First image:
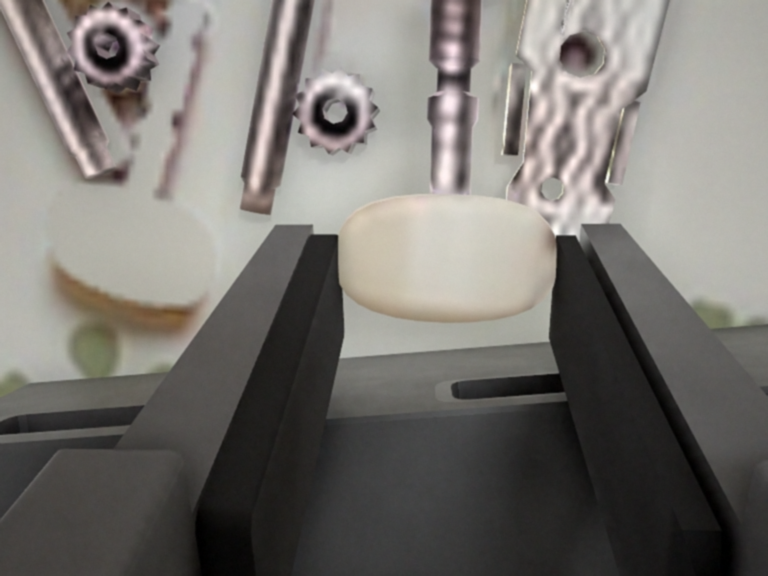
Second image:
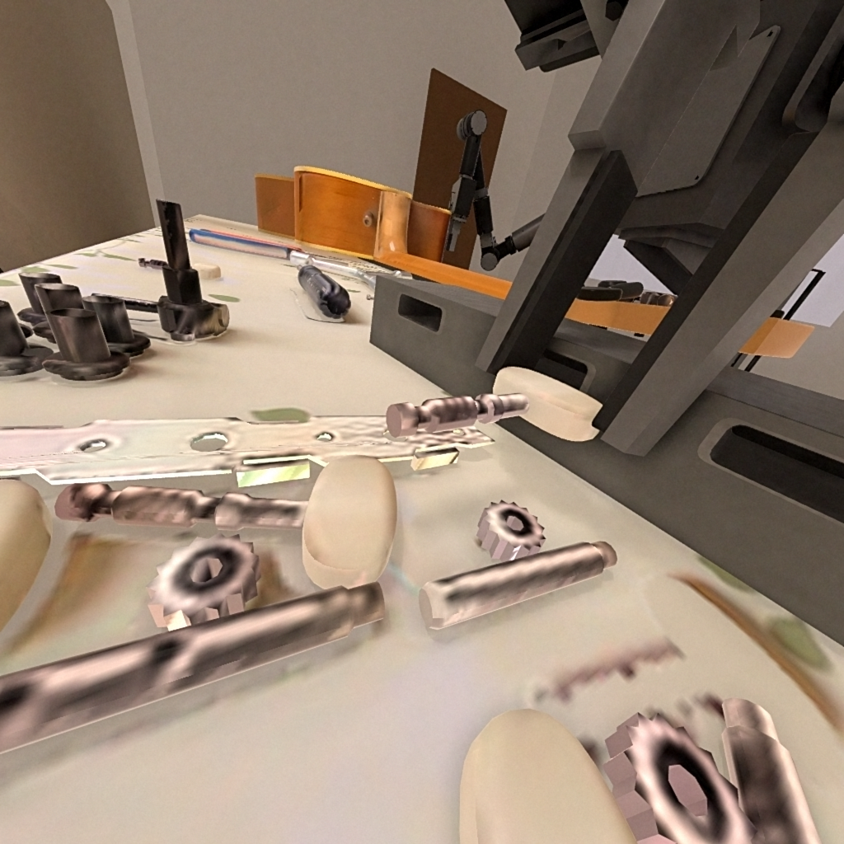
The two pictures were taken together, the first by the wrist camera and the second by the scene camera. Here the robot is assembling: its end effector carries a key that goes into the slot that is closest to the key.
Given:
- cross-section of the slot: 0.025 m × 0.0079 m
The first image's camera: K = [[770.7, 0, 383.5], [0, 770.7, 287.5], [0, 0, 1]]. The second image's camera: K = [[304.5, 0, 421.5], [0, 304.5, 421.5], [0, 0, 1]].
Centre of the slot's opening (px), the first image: (570, 381)
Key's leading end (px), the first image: (443, 320)
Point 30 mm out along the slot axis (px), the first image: (551, 90)
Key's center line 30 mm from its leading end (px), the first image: (451, 34)
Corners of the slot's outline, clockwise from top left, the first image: (450, 381), (678, 363), (705, 381), (452, 400)
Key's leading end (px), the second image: (563, 397)
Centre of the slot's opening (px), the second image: (536, 362)
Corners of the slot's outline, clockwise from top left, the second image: (503, 332), (590, 365), (575, 397), (495, 360)
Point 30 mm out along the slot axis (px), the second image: (453, 371)
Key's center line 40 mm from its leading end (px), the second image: (404, 419)
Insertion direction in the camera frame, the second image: [0.77, -0.17, 0.61]
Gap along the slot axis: 7 mm
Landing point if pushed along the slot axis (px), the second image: (578, 393)
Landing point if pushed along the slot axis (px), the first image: (449, 384)
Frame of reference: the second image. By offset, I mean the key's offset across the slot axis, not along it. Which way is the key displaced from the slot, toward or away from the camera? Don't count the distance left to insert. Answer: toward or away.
toward
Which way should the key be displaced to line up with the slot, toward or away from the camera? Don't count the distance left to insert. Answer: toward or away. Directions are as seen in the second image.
away
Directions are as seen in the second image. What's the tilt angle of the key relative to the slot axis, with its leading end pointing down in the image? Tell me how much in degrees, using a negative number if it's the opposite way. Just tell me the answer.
3
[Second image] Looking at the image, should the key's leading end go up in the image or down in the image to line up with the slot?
Up
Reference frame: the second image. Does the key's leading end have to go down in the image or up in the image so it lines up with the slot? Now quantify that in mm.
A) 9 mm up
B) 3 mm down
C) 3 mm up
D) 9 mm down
A
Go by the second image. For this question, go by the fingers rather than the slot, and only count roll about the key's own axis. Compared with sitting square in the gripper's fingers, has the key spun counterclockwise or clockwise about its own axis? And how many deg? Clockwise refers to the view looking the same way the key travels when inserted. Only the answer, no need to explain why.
Counterclockwise, 2°
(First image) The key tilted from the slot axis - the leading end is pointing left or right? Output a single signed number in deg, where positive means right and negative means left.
-6
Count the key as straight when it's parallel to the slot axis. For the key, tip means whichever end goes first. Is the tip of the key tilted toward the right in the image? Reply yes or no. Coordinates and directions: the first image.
no
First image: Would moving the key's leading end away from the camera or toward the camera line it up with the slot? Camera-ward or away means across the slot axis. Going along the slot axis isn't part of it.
Toward
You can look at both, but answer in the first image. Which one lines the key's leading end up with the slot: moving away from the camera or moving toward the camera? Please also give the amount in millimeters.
Toward, 2 mm
